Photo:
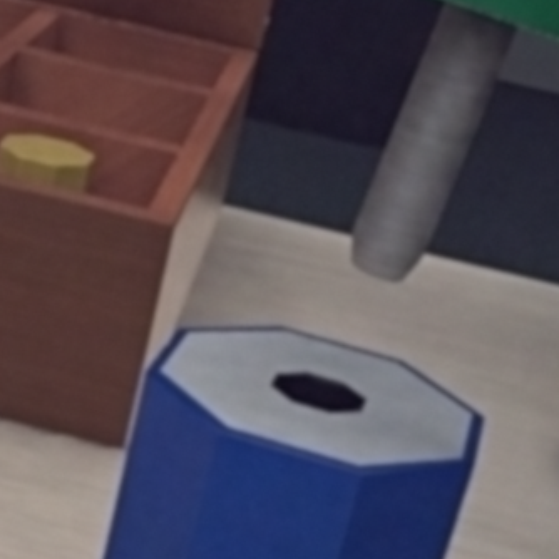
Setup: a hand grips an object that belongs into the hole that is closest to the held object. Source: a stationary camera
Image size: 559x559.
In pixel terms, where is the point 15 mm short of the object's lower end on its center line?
[432, 134]
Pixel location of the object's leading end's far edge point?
[376, 267]
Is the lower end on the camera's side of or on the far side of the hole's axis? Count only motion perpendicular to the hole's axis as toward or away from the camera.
Camera's side
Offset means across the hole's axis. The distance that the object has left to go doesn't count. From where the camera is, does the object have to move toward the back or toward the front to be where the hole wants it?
back
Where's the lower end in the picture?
[375, 272]
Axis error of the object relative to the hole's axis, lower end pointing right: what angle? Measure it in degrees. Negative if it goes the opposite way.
-6.7
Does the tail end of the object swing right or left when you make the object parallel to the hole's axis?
Left
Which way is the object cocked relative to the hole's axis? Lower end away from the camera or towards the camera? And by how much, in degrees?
6.2 degrees towards
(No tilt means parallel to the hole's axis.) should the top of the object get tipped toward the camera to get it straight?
yes
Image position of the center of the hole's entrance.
[318, 392]
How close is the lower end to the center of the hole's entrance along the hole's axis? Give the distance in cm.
1.66 cm
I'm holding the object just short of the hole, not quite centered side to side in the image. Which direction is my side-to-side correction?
Leftward.
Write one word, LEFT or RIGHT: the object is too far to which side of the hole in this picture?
RIGHT
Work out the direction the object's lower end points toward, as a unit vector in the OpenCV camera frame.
[-0.32, 0.89, 0.32]
